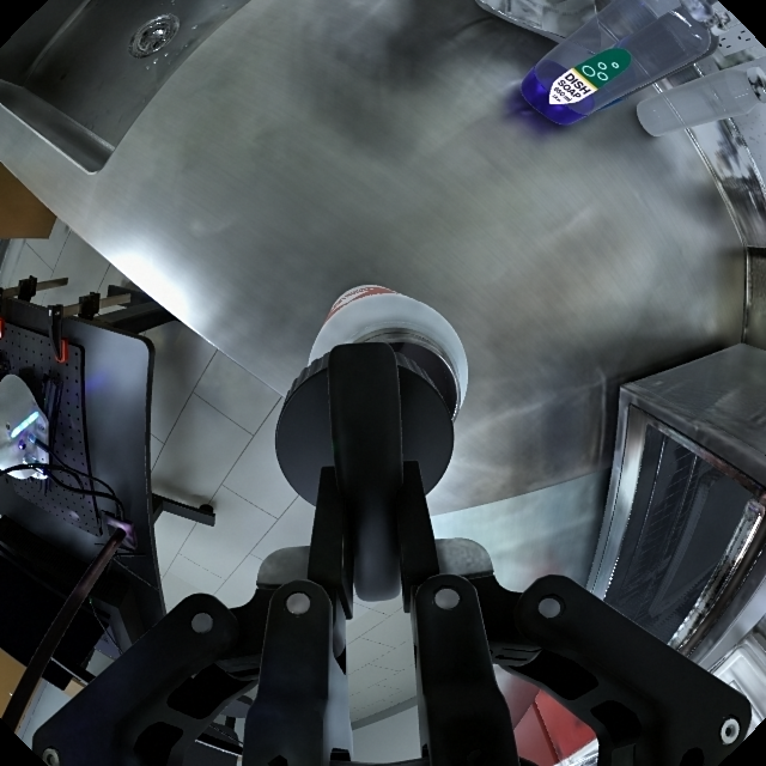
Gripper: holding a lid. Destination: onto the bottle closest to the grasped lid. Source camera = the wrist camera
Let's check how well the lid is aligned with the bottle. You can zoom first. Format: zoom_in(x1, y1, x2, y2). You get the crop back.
zoom_in(180, 270, 550, 640)
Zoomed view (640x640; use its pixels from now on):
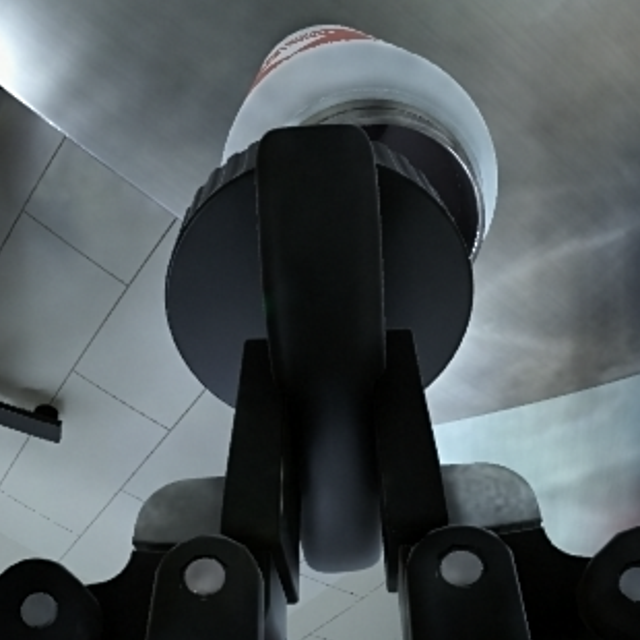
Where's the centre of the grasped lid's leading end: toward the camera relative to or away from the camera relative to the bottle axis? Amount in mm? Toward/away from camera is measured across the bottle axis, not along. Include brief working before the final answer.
Leading end at [316, 266], bottle at [376, 228]
Gap along the axis ≈ 10.9 mm
Pushed straight on, it lands at [314, 248]
Its miss has a component of 5.5 px away from the camera
Scale that way ≈ 3.54 px/mm
Offset = 5.5 / 3.54 = 1.6 mm
Answer: Away, 1.6 mm
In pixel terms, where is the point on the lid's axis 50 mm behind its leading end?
[327, 388]
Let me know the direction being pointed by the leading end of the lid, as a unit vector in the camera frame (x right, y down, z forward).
[-0.09, -0.31, 0.95]
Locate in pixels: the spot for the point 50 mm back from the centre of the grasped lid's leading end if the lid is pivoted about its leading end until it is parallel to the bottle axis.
[328, 386]
